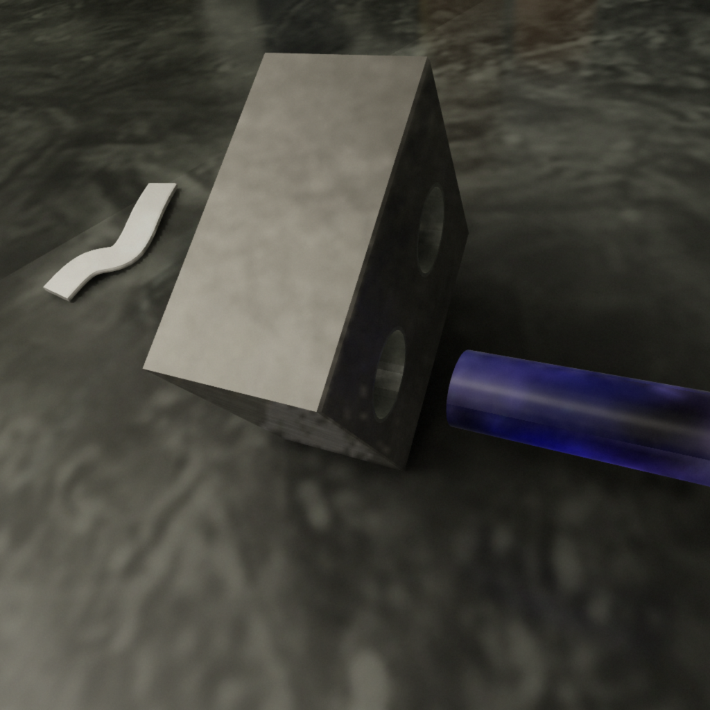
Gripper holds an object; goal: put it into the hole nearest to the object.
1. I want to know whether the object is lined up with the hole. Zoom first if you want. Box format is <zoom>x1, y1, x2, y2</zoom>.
<zoom>270, 140, 710, 580</zoom>
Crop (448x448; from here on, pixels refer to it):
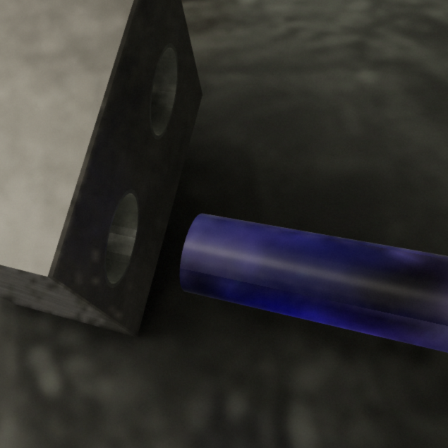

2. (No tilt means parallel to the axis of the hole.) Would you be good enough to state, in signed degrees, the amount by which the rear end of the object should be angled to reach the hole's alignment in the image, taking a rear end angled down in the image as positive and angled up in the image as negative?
+2°

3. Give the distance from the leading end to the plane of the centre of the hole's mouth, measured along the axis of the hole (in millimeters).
16 mm

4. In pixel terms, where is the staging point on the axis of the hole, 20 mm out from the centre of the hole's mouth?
(208, 257)

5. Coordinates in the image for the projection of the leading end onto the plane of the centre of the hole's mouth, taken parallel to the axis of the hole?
(122, 237)

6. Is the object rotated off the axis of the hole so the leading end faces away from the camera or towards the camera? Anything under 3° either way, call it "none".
away

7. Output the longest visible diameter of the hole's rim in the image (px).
92 px

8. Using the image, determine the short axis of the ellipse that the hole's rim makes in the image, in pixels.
26 px

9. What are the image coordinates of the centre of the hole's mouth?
(122, 238)

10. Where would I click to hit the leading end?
(192, 252)

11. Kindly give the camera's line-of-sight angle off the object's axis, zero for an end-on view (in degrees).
74°

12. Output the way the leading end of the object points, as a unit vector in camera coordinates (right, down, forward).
[-0.89, -0.15, 0.44]

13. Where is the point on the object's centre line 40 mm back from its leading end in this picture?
(391, 288)

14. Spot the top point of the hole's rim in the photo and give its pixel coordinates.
(132, 193)
